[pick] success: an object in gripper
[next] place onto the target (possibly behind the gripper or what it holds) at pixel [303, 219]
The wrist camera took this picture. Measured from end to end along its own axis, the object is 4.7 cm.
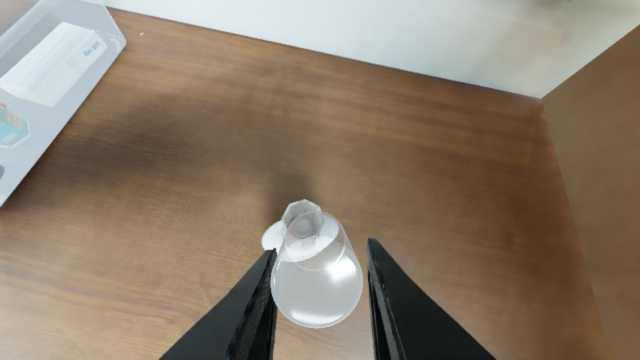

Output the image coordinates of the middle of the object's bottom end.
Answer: [315, 241]

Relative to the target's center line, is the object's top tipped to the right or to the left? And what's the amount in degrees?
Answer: left, 4 degrees

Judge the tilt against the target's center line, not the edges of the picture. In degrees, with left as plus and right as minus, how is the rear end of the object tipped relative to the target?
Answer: +4°

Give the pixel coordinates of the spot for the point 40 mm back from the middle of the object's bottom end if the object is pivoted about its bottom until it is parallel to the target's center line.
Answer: [324, 226]

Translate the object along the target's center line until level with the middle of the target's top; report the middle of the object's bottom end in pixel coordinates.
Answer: [313, 244]

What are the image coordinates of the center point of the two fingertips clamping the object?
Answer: [319, 262]

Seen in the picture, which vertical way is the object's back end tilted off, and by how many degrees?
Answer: Down, 24°

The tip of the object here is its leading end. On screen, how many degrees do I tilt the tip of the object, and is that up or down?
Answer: 24°, down

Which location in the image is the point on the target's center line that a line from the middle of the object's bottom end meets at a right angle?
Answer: [304, 213]

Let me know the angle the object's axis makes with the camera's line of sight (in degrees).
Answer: 16 degrees

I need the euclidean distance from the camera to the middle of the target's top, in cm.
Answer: 14.2 cm

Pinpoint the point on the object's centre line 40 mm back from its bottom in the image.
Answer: [316, 275]

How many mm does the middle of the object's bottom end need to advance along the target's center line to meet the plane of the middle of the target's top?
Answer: Can't tell exactly from nearly end-on: about 6 to 21 mm. A look from the side would settle it.

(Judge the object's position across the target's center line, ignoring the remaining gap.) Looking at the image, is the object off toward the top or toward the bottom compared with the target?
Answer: It's off toward the bottom of the image.

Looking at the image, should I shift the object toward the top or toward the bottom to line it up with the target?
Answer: Shift it toward the top of the image.

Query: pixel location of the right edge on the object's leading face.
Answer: [346, 242]

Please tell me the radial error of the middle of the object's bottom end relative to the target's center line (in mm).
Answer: 16 mm
